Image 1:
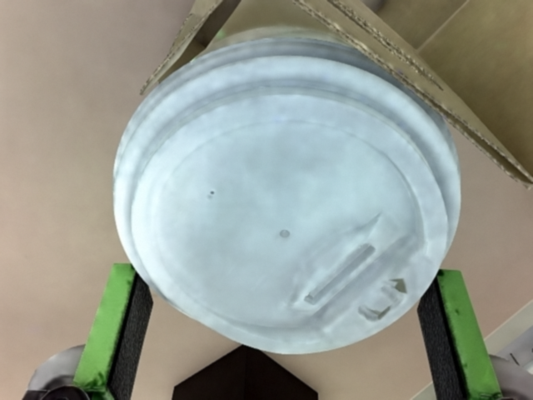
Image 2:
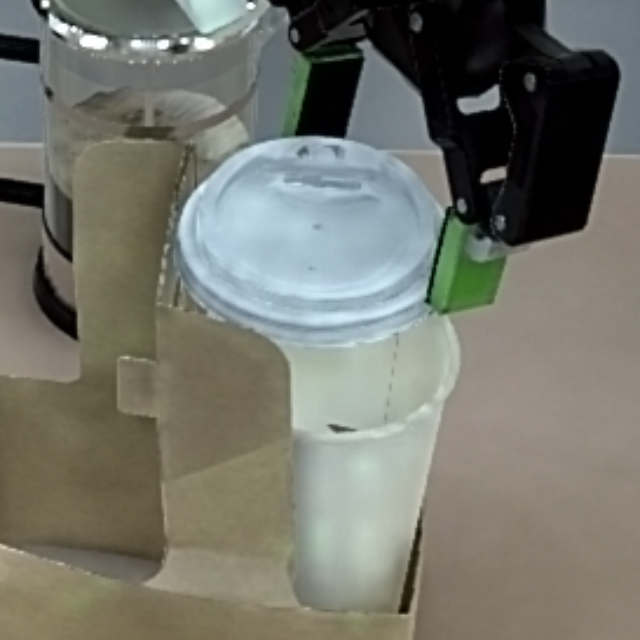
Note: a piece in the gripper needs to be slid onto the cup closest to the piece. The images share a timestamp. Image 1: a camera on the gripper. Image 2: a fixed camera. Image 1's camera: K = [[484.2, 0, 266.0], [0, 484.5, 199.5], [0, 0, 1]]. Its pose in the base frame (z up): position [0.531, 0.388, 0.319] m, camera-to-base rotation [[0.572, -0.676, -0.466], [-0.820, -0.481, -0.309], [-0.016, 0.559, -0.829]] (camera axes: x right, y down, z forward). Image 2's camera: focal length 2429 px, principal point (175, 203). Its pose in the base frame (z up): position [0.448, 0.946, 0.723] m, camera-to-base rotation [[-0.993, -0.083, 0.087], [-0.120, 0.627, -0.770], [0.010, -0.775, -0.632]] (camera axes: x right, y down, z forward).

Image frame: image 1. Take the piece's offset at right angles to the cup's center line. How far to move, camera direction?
7.7 mm away from the camera.
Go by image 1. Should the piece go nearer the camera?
No
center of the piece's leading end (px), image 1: (284, 210)
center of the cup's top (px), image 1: (282, 156)
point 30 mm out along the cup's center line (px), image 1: (283, 203)
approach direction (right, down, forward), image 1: [0.02, -0.56, 0.83]
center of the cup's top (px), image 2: (328, 344)
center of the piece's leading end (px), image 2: (314, 251)
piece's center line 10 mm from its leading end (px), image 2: (316, 228)
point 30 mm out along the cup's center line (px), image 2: (332, 277)
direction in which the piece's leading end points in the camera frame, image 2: [-0.02, 0.77, 0.64]
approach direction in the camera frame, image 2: [-0.01, 0.77, 0.63]
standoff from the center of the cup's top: 44.4 mm
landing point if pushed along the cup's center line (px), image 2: (308, 351)
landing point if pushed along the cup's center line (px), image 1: (282, 136)
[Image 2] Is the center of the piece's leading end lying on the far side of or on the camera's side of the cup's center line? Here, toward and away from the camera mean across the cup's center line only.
camera's side
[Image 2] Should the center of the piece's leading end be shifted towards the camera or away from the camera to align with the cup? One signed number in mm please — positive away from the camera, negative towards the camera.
4.4
